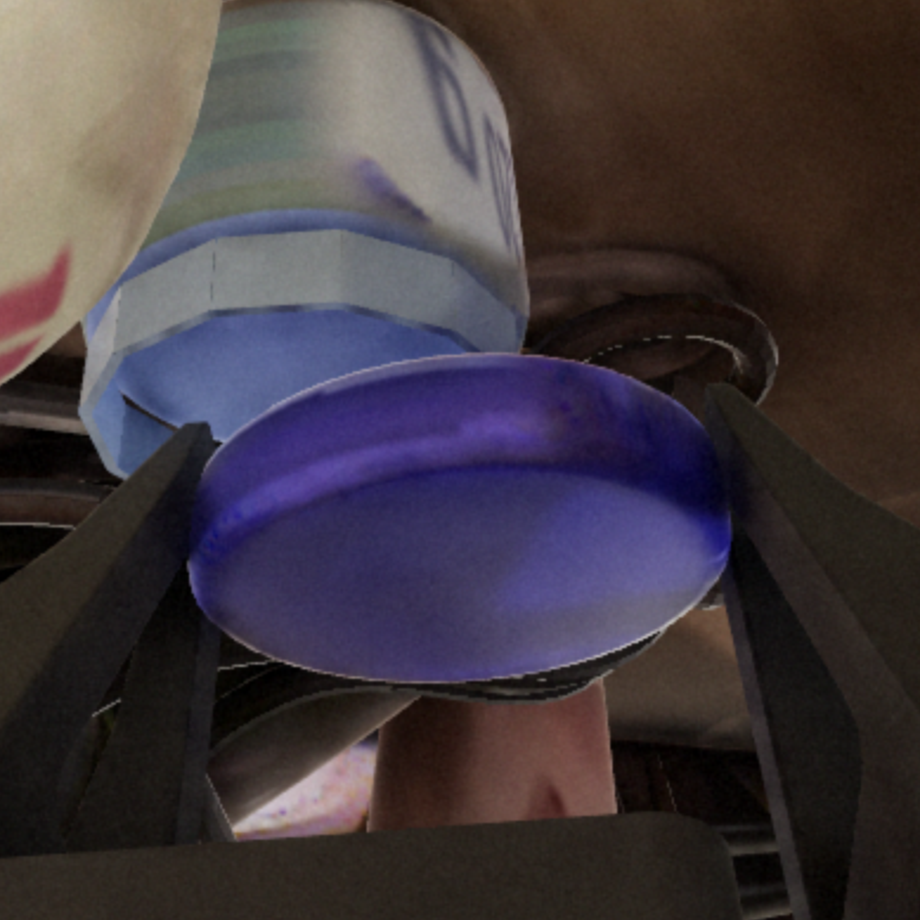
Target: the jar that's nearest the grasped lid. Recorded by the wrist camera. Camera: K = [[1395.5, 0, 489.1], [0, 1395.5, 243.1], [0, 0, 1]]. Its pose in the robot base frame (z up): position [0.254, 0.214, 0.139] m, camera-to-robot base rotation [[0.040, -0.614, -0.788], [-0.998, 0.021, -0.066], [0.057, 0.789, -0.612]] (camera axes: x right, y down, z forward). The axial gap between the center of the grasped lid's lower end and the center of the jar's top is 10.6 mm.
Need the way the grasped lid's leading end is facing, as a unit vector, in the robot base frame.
[-0.01, 0.01, -1.00]
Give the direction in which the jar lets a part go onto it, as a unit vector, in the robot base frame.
[0.00, 0.00, -1.00]
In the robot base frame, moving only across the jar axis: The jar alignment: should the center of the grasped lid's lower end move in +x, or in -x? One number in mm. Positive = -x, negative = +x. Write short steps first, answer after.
Move right ≈ -18.3 mm, along [-0.02, -1.00, 0.00]
Move away from the camera ≈ 5.0 mm, along [-1.00, 0.02, 0.00]
x: -18.3 × -0.02 + 5.0 × -1.0 = -4.6 mm
So: 4.6
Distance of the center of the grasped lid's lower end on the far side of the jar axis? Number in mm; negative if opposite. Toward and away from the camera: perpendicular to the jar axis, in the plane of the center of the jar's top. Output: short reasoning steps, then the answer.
Leading end at (462, 483), jar at (307, 428)
Gap along the axis ≈ 10.6 mm
Pushed straight on, it lands at (458, 404)
Its miss has a component of 21.5 px toward the camera
Scale that way ≈ 4.27 px/mm
Offset = 21.5 / 4.27 = 5.0 mm
So: -5.0
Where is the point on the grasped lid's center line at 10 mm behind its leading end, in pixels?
(467, 563)
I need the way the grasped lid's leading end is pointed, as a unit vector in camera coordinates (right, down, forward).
[-0.06, -0.78, 0.62]
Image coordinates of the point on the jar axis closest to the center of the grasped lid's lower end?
(304, 507)
